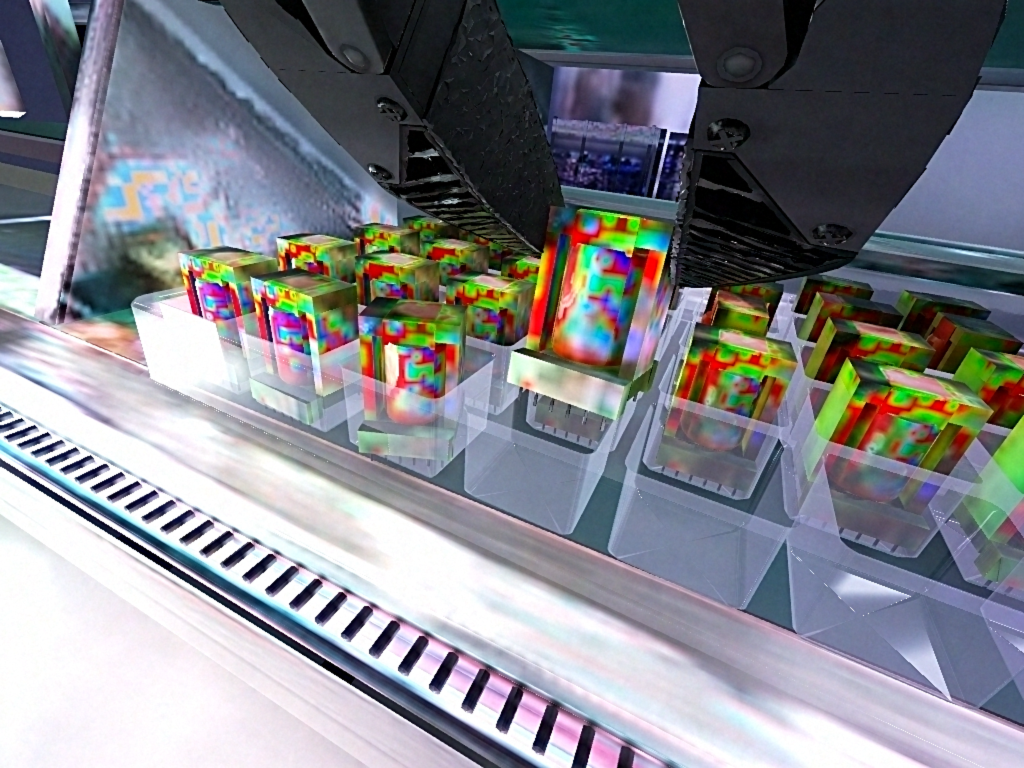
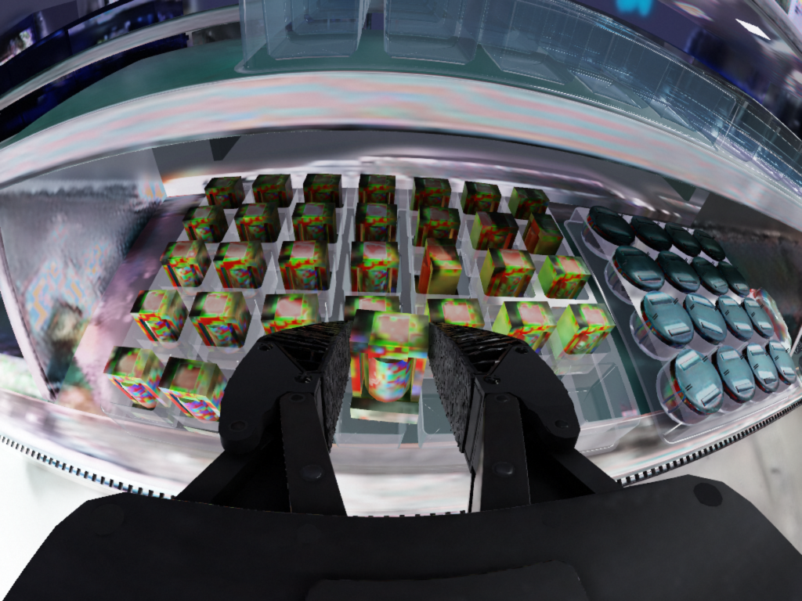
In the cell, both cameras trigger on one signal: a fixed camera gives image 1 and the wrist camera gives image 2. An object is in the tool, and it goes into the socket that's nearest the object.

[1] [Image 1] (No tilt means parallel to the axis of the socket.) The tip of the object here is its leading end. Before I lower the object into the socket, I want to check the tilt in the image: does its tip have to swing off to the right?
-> Yes

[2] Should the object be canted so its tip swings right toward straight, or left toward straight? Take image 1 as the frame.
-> Right

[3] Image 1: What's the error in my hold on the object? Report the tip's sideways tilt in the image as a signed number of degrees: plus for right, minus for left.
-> -2°

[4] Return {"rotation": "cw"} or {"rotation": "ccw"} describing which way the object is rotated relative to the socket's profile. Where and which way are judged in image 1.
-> {"rotation": "cw"}

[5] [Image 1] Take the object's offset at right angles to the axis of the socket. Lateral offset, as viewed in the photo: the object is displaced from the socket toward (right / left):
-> Right

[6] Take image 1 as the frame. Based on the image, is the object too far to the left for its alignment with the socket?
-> No

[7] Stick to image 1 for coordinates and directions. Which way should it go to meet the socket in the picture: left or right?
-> Left

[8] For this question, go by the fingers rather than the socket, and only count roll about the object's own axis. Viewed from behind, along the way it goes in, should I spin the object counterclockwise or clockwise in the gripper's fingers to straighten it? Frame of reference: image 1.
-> counterclockwise

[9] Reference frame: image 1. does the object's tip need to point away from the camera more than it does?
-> yes

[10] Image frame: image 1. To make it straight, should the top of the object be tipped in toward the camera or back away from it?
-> It should be tipped 9 degrees in toward the camera.

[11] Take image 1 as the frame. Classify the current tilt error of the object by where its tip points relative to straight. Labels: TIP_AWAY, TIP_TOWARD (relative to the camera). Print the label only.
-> TIP_TOWARD

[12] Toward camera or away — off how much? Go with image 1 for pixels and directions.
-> 3.3 mm toward the camera.
